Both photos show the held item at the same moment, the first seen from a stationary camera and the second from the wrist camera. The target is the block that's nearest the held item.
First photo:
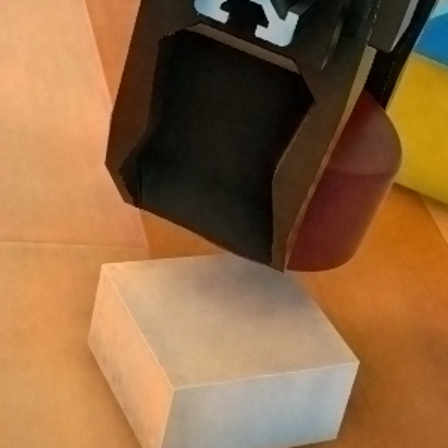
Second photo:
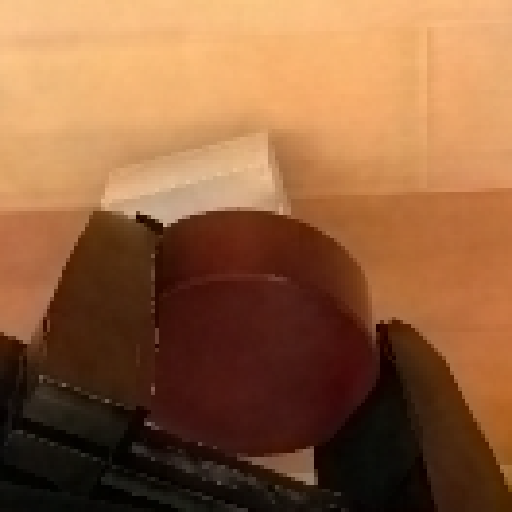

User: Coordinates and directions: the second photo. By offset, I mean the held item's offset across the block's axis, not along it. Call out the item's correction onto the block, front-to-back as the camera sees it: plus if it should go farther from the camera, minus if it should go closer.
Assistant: +2.2 mm

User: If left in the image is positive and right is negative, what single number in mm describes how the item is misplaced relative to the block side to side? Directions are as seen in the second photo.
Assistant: -6.5 mm

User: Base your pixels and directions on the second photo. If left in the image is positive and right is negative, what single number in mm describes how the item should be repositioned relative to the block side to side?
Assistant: +6.5 mm

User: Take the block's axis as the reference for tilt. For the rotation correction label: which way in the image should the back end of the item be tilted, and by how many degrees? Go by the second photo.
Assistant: Right, 2°

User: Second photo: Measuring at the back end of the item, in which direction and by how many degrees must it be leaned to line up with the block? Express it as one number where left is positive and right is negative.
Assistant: -2°

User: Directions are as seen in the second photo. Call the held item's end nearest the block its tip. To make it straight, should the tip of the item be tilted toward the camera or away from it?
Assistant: The tip should be tilted 16° away from the camera.

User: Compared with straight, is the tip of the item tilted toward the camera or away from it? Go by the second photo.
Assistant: The tip is tilted 16° toward the camera.

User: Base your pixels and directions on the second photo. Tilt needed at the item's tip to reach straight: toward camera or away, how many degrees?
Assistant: Away, 16°
